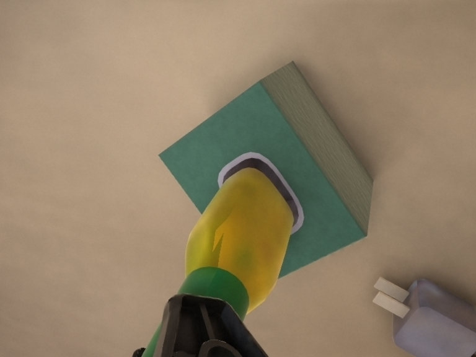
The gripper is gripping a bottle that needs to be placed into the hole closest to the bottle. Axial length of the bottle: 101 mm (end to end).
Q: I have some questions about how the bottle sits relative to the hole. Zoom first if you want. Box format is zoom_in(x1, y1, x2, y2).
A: zoom_in(120, 130, 340, 350)
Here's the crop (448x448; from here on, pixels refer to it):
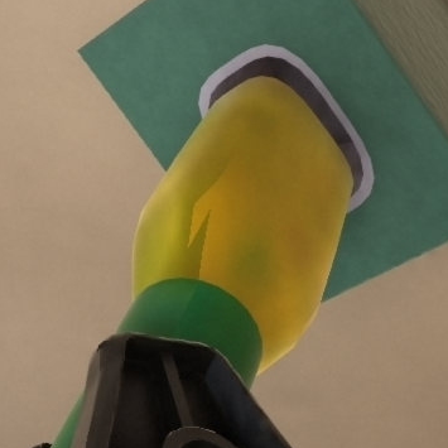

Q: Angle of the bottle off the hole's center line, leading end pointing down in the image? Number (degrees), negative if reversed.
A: -2

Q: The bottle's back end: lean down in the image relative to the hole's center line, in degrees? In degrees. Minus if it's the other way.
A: 2

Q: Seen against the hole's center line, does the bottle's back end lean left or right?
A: Right

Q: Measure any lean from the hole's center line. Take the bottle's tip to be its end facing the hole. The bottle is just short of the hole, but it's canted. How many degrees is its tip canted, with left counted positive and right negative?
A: +4°

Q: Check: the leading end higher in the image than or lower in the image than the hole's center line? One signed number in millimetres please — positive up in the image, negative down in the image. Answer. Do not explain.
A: 0.4

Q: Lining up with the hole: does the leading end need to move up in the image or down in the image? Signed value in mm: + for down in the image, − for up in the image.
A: 0.4
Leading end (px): (281, 148)
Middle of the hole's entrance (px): (284, 140)
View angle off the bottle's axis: 28°
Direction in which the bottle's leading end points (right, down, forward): [0.24, -0.39, 0.89]
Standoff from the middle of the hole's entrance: 4.3 mm
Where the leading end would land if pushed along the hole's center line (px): (287, 139)
